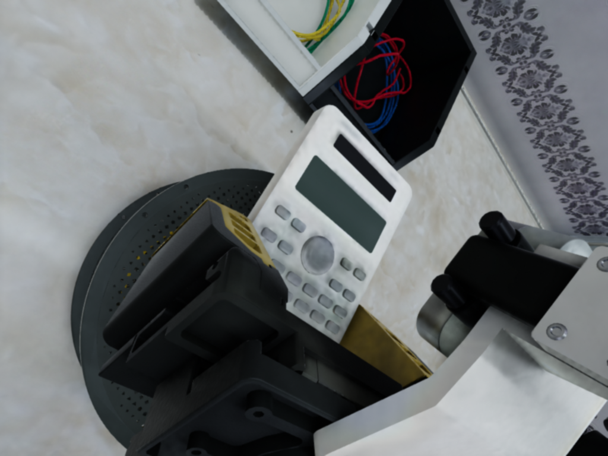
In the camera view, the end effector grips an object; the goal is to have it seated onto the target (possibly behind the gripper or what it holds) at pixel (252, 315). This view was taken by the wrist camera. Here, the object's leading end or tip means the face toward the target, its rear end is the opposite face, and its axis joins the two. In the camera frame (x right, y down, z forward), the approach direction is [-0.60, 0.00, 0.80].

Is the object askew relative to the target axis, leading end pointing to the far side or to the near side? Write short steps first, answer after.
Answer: If it were straight, the object would be seen about 36° from end-on
It's seen about 31° from end-on
Its rear end leans 36 - 31 = 5° to the near side, so its leading end points to the far side
Answer: Far side
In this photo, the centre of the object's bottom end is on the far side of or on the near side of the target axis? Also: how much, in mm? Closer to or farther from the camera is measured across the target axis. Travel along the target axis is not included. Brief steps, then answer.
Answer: Leading end at (297, 267), target at (252, 315)
Gap along the axis ≈ 62.4 mm
Pushed straight on, it lands at (243, 258)
Its miss has a component of 25.7 px to the near side
Scale that way ≈ 1.3 px/mm
Offset = 25.7 / 1.3 = 19.8 mm
Answer: Near side, 19.8 mm
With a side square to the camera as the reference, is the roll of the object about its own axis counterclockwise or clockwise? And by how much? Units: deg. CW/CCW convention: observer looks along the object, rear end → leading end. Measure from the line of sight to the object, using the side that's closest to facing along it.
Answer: Clockwise, 25 degrees
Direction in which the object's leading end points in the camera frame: [-0.52, 0.02, 0.85]
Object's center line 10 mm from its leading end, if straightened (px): (309, 269)
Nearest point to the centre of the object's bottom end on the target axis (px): (308, 338)
